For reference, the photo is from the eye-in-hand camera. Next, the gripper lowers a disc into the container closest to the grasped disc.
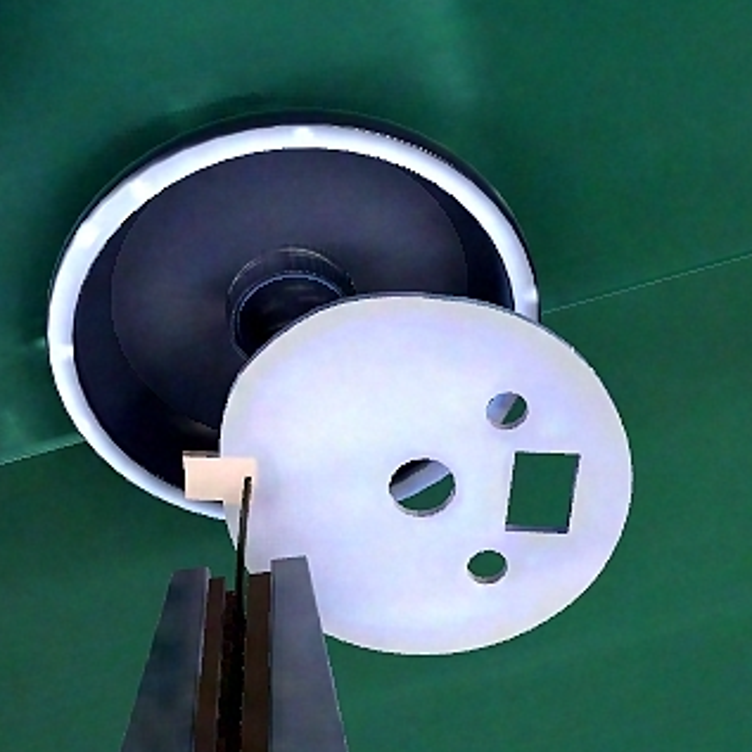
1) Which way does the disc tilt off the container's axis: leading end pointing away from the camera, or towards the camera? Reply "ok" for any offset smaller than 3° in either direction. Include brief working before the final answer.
Leading end at (405, 484)
30 mm back along its center line: (426, 612)
If it were straight, that would be at (436, 648)
The difference has a component of 33.4 px towards the camera
At about 5.96 px/mm, that's 33.4 / 5.96 = 5.6 mm
Its rear end leans asin(5.6 / 30) = 11° that way, so its leading end points away from the camera
Final answer: away
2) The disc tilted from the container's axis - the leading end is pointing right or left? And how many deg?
1° right
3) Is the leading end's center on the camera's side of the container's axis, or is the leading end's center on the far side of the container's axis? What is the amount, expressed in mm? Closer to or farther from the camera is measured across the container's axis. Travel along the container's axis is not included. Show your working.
Leading end at (405, 484), container at (294, 342)
Gap along the axis ≈ 15.7 mm
Pushed straight in, it lands at (392, 412)
Its miss has a component of 83.1 px away from the camera
Scale that way ≈ 5.81 px/mm
Offset = 83.1 / 5.81 = 14.3 mm
Final answer: 14.3 mm to the far side
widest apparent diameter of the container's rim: 436 px
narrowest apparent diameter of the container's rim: 357 px
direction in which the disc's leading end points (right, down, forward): [-0.02, -0.47, 0.88]
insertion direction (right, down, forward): [-0.06, -0.62, 0.78]
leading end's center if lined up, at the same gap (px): (303, 414)
